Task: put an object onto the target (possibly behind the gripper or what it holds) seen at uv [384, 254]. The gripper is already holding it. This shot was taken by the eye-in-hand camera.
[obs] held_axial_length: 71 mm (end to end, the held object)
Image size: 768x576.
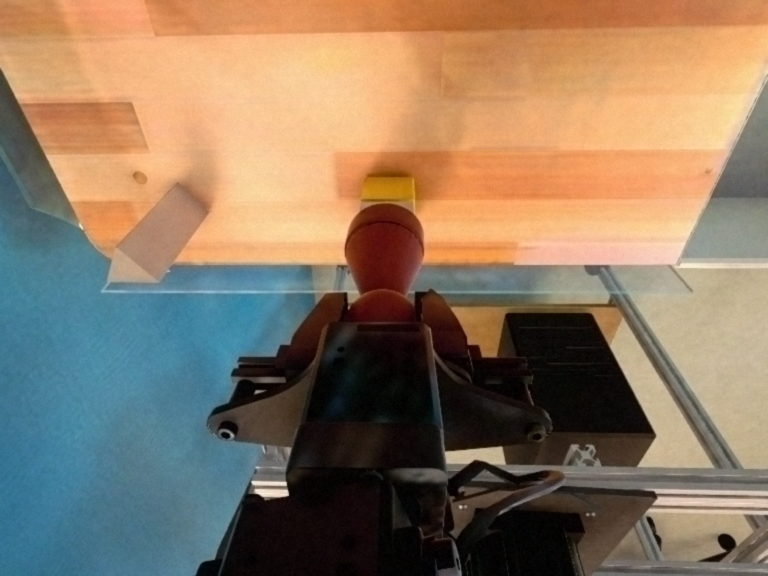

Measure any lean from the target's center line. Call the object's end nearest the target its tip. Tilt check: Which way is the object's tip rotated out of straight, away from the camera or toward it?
The tip is rotated 2° away from the camera.

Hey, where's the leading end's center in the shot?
(384, 256)

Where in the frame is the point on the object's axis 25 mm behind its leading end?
(383, 285)

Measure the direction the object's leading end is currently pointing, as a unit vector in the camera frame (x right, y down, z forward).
[0.02, -0.59, 0.81]

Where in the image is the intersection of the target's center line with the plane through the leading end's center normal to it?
(383, 256)

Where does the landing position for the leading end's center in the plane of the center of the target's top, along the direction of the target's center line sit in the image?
(384, 255)

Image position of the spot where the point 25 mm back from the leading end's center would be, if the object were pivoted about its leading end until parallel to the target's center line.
(382, 286)
